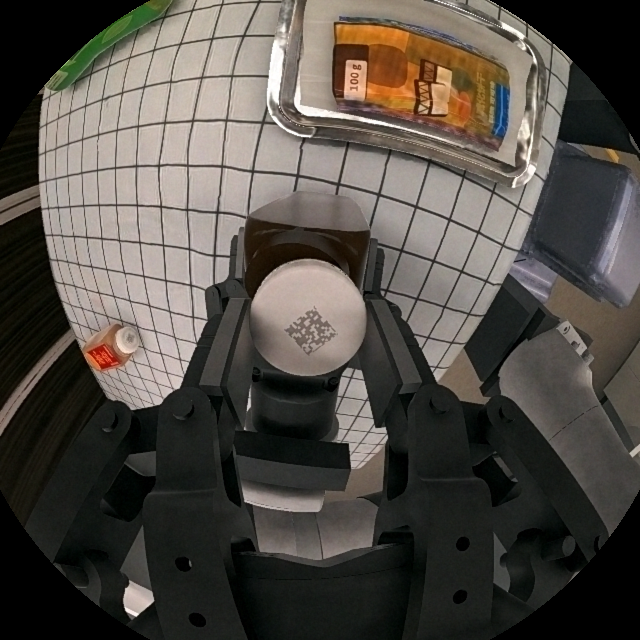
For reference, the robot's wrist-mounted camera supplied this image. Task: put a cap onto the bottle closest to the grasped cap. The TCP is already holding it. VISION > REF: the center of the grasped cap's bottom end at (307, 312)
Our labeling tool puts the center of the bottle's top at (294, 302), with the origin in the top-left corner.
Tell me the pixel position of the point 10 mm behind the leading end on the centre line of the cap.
(308, 322)
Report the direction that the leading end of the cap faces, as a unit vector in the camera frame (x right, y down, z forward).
[-0.07, -0.35, 0.93]
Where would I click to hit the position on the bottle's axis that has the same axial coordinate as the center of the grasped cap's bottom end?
(291, 312)
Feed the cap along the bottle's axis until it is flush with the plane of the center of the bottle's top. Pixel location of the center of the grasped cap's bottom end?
(309, 302)
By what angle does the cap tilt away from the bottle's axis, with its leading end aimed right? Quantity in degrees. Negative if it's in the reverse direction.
-4.0
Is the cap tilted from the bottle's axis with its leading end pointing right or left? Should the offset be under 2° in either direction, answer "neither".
Left
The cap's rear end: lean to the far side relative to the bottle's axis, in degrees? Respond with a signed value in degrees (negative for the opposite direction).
-16.0
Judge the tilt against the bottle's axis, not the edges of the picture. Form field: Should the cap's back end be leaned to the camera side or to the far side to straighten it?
The back end should be leaned 16.0° to the far side.
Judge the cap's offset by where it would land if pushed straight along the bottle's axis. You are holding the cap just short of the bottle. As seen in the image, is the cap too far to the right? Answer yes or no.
Yes
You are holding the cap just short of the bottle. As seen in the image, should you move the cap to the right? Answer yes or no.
No
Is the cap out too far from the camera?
No
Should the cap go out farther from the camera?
Yes
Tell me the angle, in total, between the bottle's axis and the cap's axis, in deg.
16.5
